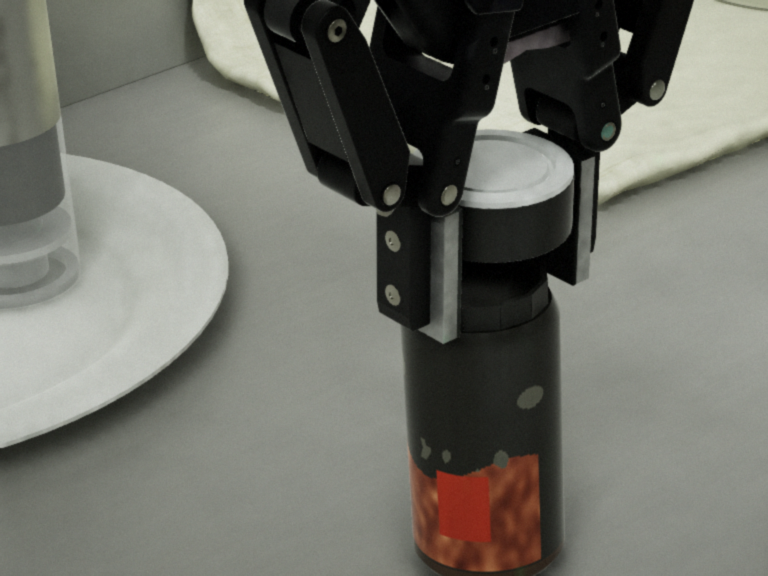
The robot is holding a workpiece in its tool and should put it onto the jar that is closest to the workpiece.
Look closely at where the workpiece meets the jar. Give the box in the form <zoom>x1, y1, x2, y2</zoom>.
<zoom>380, 120, 650, 390</zoom>
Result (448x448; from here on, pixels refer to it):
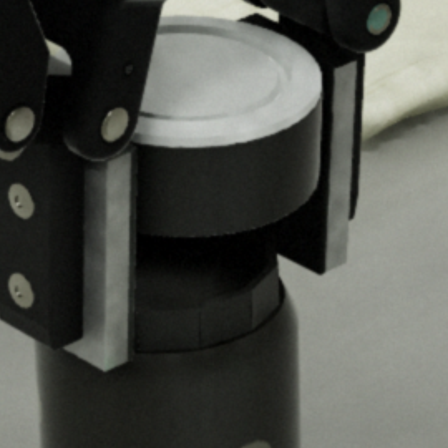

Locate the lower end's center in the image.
[182, 172]

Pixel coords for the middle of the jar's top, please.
[162, 256]

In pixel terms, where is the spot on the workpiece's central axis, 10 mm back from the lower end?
[183, 113]

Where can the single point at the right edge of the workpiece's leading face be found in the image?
[318, 172]

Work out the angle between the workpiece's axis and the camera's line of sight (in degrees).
62

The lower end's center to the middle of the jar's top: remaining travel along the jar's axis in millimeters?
12.8 mm

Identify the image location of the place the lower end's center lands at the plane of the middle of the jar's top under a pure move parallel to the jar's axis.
[185, 247]

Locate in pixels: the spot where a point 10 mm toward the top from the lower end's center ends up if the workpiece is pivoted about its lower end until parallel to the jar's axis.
[180, 112]

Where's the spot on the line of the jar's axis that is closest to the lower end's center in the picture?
[159, 181]

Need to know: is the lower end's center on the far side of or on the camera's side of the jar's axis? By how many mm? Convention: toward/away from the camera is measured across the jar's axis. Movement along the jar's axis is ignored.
2.8 mm to the far side

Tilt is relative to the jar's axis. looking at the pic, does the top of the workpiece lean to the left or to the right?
right

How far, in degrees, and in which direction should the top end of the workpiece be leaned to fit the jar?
3° to the left

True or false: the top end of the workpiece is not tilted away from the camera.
True

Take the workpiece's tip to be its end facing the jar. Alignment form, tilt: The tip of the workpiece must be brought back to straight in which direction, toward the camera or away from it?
The tip must be brought back 2° toward the camera.

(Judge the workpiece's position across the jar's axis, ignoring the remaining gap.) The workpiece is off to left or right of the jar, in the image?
Right
